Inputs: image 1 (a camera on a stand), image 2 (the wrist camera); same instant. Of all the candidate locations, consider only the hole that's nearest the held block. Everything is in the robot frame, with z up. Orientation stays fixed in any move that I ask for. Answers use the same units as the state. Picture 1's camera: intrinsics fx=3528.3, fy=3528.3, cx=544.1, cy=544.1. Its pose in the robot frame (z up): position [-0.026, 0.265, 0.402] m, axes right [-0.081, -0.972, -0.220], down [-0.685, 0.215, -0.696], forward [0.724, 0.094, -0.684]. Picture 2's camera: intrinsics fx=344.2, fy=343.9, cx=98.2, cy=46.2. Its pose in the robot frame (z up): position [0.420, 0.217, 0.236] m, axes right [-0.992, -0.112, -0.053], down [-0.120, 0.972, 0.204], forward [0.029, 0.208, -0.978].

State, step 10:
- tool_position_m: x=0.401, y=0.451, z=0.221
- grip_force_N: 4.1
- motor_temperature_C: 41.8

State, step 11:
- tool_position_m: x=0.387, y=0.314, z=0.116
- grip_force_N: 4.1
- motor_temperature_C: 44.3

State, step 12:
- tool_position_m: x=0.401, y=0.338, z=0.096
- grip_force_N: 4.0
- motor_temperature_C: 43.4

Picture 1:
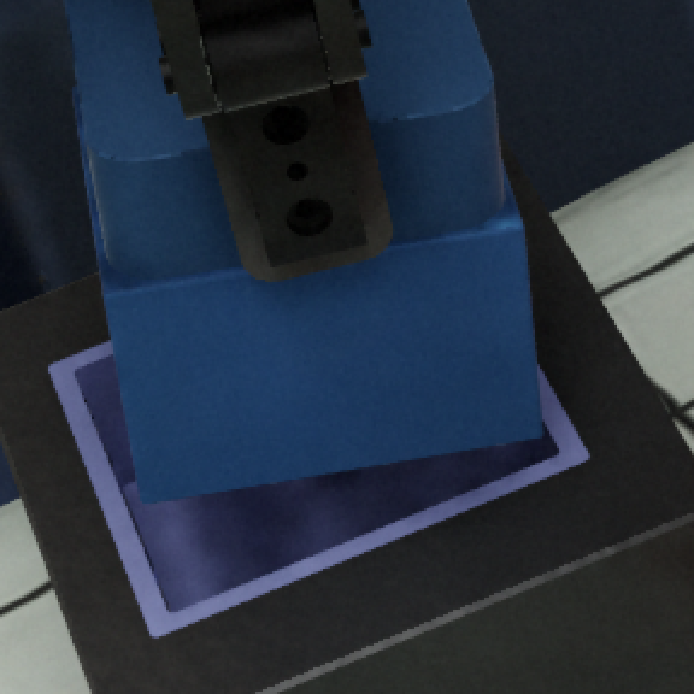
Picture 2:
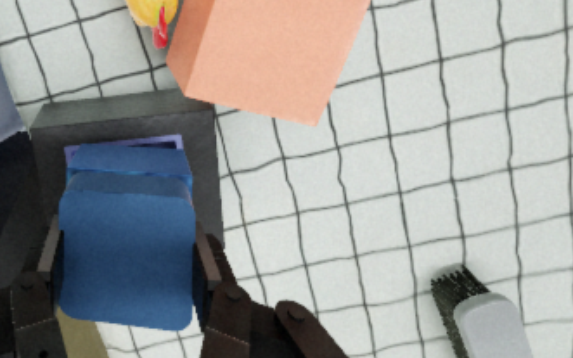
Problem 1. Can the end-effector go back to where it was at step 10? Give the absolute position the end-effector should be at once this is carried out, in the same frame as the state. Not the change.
x=0.401, y=0.451, z=0.221
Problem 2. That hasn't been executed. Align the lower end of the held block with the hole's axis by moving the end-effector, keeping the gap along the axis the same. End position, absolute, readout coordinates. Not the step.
x=0.401, y=0.342, z=0.096
